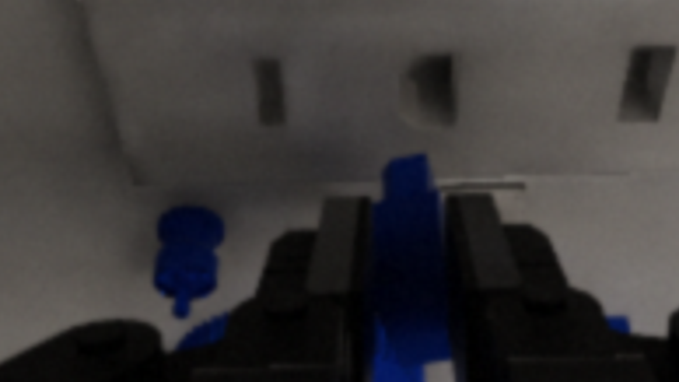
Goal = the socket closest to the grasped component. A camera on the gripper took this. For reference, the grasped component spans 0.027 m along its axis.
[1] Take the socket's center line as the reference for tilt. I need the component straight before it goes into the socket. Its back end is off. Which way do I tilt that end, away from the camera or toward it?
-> Away from the camera.

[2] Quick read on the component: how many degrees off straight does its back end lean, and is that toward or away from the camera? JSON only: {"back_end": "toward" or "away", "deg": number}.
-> {"back_end": "toward", "deg": 5}

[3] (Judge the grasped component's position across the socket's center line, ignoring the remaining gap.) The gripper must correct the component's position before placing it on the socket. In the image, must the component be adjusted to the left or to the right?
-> To the right

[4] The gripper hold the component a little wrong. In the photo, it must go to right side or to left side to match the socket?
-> Right side

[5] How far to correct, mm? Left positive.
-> -3.4 mm

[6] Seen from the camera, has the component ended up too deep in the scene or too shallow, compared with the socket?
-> Too deep

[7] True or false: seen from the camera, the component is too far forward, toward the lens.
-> False
